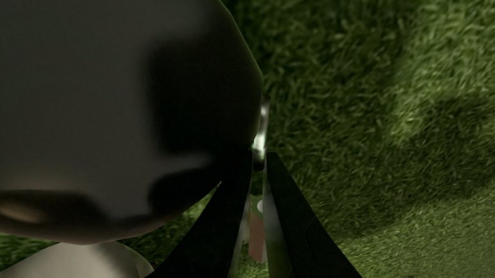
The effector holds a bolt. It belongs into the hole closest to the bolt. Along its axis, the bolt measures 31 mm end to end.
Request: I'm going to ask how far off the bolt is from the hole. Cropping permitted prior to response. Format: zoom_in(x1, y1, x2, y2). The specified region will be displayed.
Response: zoom_in(180, 110, 340, 270)
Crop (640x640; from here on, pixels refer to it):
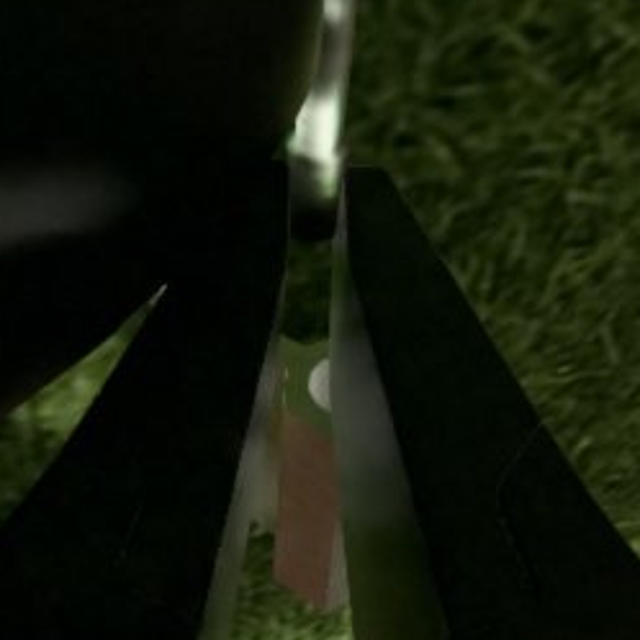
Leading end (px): (311, 219)
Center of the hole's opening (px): (346, 385)
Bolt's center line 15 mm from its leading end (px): (322, 102)
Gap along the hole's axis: 29.3 mm

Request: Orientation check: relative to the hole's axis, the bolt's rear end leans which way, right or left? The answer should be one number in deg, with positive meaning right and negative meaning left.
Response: 1

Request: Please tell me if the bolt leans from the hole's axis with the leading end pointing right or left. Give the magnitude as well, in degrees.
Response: 1° left

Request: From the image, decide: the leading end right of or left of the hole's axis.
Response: Left

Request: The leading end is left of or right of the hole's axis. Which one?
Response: Left

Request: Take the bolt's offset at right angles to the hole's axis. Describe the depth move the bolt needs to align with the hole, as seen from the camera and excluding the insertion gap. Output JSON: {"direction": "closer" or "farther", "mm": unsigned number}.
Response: {"direction": "farther", "mm": 3.2}

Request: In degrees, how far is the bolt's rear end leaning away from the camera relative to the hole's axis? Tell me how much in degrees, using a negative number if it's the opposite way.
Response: -1

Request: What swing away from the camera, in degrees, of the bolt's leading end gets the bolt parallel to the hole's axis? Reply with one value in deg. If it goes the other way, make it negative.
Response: -1
